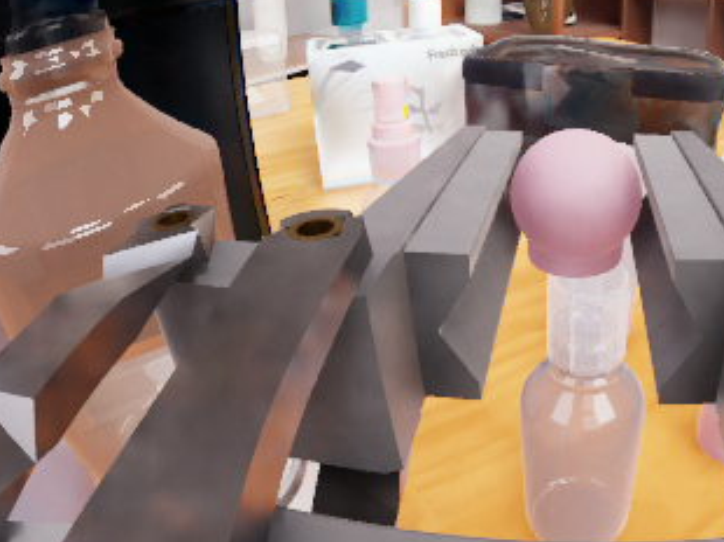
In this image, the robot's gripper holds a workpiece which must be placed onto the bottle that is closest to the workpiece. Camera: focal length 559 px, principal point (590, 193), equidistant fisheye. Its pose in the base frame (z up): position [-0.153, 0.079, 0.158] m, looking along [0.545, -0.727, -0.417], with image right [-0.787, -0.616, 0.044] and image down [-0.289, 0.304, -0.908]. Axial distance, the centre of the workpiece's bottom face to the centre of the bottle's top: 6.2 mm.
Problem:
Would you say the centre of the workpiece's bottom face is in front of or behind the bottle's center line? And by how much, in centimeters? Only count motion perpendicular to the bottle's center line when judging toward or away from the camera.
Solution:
0.17 cm in front
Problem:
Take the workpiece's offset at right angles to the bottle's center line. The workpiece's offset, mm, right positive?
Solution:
-3.1 mm
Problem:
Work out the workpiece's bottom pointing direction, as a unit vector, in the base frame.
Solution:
[-0.02, 0.01, -1.00]
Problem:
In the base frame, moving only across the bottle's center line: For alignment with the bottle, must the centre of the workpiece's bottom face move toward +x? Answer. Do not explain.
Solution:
no
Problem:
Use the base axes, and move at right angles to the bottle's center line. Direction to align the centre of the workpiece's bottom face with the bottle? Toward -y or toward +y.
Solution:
-y
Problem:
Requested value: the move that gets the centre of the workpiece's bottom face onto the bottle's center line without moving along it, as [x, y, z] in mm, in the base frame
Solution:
[-1.4, -3.2, 0.0]
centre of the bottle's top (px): (588, 275)
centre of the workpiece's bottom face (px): (574, 253)
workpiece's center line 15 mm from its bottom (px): (576, 185)
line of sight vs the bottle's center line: 57 degrees
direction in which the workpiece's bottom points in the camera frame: [-0.03, 0.92, 0.40]
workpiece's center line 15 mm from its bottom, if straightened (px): (577, 186)
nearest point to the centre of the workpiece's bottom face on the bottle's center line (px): (590, 250)
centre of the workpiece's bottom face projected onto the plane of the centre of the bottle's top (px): (573, 279)
